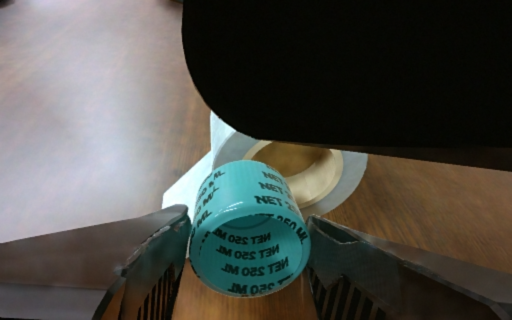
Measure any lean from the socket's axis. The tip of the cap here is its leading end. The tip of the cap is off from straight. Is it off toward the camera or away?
away

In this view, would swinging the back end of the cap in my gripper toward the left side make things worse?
No

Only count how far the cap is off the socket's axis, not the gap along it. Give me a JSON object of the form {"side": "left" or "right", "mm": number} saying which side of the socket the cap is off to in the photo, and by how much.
{"side": "left", "mm": 18.2}

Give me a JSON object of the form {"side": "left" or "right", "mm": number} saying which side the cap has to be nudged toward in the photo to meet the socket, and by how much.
{"side": "right", "mm": 18.2}

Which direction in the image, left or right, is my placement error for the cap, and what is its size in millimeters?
Left, 18.2 mm

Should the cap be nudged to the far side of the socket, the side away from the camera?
Yes
